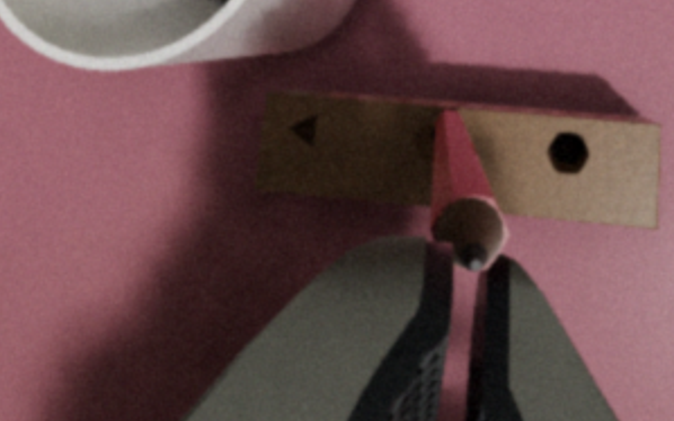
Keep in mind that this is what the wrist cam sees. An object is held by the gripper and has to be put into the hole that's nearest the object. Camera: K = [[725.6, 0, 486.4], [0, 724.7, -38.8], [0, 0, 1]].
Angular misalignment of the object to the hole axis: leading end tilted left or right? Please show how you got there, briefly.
Leading end at (449, 123)
50 mm back along its center line: (452, 140)
If it were straight, that would be at (417, 134)
The difference has a component of 35.4 px right
At about 4.17 px/mm, that's 35.4 / 4.17 = 8.5 mm
Its back end leans asin(8.5 / 50) = 10° that way, so its leading end points left
Final answer: left
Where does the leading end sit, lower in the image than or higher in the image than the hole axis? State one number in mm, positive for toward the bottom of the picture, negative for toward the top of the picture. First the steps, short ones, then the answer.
Leading end at (449, 123), hole at (434, 141)
Gap along the axis ≈ 3.0 mm
Pushed straight in, it lands at (451, 122)
Its miss has a component of 19.0 px toward the top of the picture
Scale that way ≈ 3.32 px/mm
Offset = 19.0 / 3.32 = 5.7 mm
Final answer: -5.7
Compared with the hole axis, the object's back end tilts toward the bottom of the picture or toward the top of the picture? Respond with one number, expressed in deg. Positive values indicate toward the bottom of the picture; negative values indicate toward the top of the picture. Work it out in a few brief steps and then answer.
Leading end at (449, 123)
50 mm back along its center line: (452, 140)
If it were straight, that would be at (417, 134)
The difference has a component of 6.3 px toward the bottom of the picture
At about 4.33 px/mm, that's 6.3 / 4.33 = 1.5 mm
Its back end leans asin(1.5 / 50) = 2° that way, so its leading end points toward the top of the picture
Final answer: 2
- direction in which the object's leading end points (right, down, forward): [-0.07, 0.14, 0.99]
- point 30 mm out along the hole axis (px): (414, 149)
